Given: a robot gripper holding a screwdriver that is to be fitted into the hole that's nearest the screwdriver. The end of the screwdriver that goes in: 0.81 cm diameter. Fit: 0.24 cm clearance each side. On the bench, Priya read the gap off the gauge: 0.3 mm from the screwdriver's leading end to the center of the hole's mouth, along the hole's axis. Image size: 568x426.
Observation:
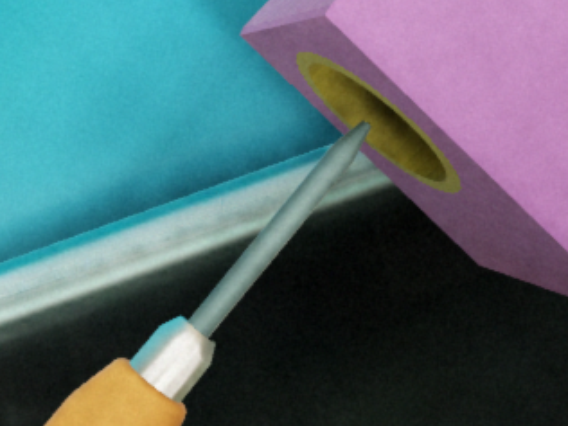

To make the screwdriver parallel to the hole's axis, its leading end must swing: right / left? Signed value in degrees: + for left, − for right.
-5

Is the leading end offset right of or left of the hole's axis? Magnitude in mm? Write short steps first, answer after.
Leading end at (368, 121), hole at (375, 122)
Gap along the axis ≈ 0.3 mm
Pushed straight in, it lands at (371, 118)
Its miss has a component of 5.6 px left
Scale that way ≈ 13.78 px/mm
Offset = 5.6 / 13.78 = 0.4 mm
Answer: Left, 0.4 mm

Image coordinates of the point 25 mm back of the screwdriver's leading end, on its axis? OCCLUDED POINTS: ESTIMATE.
(155, 381)

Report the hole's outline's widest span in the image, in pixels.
177 px

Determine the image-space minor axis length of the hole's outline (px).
39 px

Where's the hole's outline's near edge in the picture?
(390, 107)

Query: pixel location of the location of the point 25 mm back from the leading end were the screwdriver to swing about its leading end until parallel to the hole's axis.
(132, 361)
